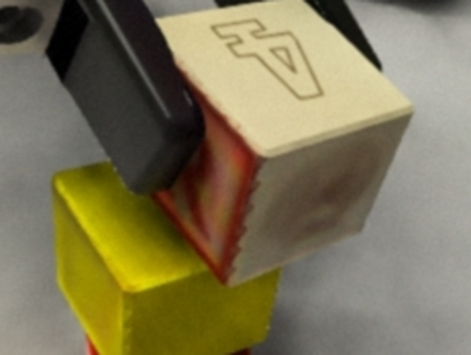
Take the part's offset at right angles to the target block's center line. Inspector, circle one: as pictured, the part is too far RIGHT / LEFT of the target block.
Right
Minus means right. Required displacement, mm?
12.4 mm
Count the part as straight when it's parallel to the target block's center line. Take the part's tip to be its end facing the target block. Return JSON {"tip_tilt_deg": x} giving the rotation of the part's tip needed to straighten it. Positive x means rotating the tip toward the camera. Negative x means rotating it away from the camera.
{"tip_tilt_deg": 4}
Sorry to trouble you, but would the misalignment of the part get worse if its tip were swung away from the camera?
Yes
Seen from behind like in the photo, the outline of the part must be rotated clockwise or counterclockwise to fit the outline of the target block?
clockwise
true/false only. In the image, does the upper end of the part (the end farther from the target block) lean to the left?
false
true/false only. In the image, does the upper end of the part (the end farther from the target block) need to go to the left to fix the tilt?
true
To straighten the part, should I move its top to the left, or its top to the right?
Top to the left
